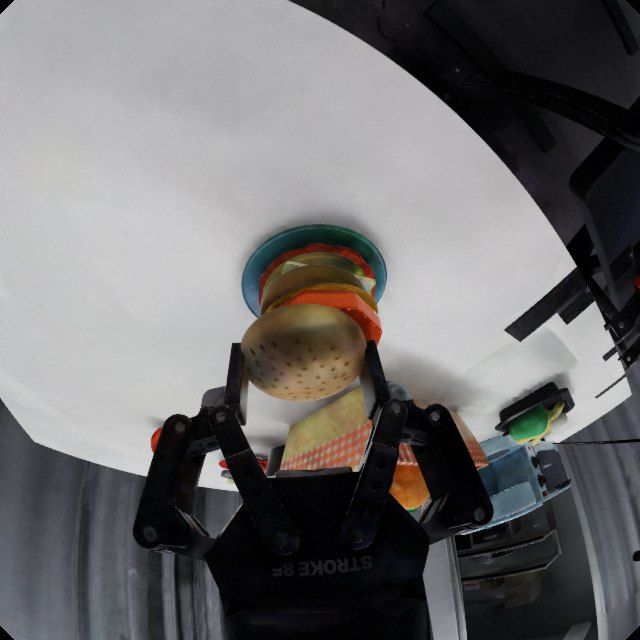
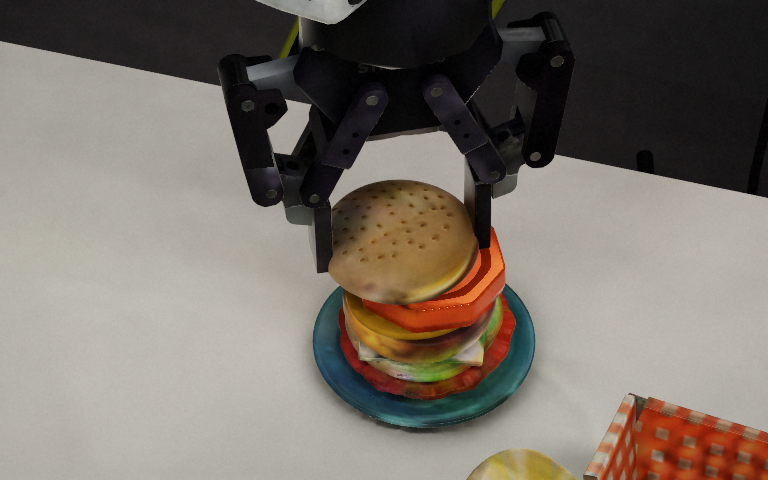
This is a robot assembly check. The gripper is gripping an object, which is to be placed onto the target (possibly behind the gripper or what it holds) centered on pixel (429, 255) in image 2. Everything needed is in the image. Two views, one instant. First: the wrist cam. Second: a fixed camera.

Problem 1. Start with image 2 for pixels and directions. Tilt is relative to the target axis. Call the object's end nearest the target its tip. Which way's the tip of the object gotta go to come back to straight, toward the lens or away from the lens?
Away

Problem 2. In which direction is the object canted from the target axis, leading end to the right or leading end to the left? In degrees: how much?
right, 1°

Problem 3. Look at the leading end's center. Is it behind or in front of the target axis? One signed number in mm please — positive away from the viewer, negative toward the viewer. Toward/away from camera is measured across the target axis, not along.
-0.7
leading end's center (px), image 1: [302, 349]
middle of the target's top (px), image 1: [325, 347]
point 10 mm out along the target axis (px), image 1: [327, 361]
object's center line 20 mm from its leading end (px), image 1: [304, 379]
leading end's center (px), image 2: [398, 251]
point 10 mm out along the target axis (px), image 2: [429, 239]
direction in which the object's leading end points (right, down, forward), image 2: [0.02, 0.74, 0.67]
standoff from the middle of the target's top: 3.0 mm
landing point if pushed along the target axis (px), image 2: [398, 255]
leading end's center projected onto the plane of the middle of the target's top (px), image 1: [302, 345]

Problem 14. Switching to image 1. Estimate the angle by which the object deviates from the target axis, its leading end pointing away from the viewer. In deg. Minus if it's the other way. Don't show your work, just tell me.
+4

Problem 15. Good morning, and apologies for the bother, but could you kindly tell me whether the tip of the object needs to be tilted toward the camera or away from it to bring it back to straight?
Toward
